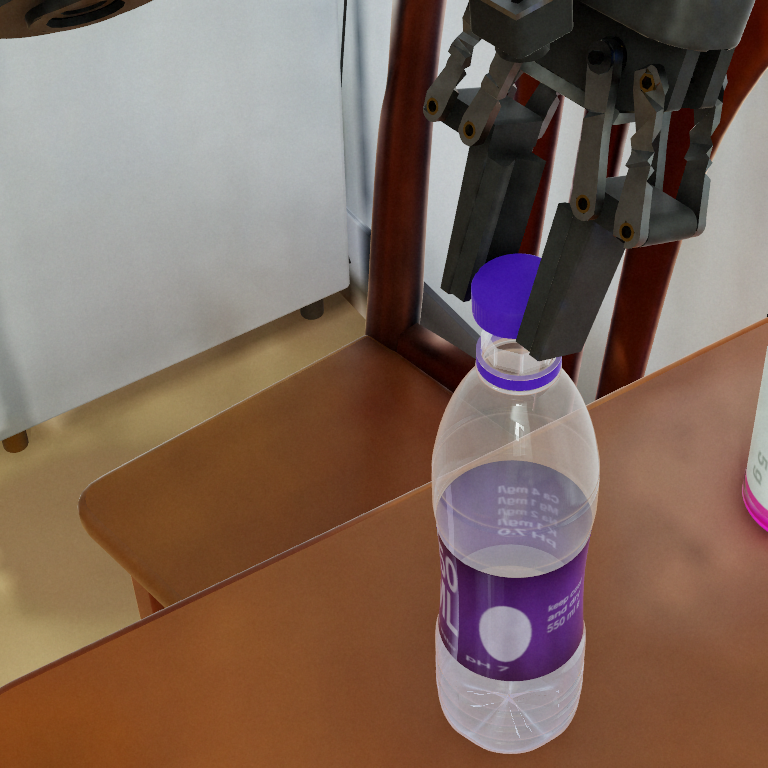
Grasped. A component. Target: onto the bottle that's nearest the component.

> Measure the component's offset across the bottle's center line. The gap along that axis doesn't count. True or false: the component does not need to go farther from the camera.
True

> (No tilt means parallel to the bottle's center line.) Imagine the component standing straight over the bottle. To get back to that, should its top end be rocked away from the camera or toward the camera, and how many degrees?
Away from the camera, 3 degrees.

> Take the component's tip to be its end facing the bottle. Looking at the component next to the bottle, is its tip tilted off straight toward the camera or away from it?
Its tip is tilted off away from the camera.
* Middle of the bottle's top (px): (519, 331)
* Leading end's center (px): (517, 306)
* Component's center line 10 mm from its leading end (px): (516, 286)
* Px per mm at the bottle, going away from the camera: 1.9

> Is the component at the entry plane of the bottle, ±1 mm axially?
No
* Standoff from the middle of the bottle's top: 9 mm
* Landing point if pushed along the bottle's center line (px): (517, 325)
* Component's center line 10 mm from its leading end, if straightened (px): (518, 285)
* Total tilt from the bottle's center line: 6°
